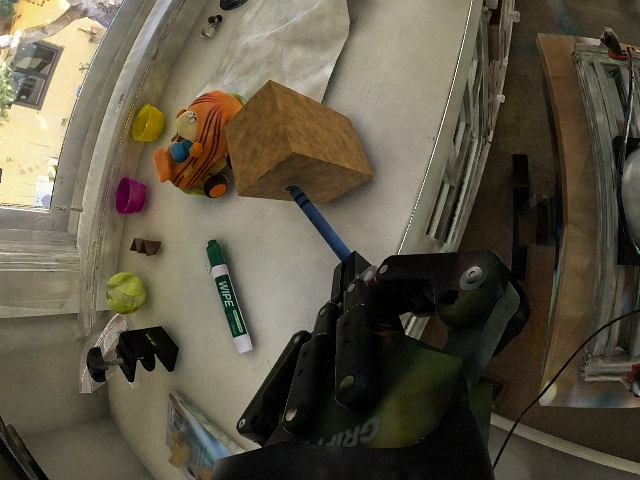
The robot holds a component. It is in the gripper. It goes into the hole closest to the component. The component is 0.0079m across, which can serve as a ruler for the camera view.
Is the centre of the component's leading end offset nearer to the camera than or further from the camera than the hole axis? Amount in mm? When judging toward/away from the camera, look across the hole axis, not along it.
6.8 mm nearer

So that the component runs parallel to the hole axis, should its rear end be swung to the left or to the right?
Left

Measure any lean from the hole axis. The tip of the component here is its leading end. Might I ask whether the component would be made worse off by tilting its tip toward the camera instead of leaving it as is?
No
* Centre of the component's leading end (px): [293, 189]
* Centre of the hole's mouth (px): [290, 188]
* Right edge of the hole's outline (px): [296, 186]
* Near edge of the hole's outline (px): [289, 185]
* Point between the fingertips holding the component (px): [356, 270]
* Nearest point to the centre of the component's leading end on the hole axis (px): [292, 194]
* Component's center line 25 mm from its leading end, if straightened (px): [304, 225]
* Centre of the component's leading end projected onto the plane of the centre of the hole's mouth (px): [292, 183]
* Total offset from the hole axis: 7.1 mm
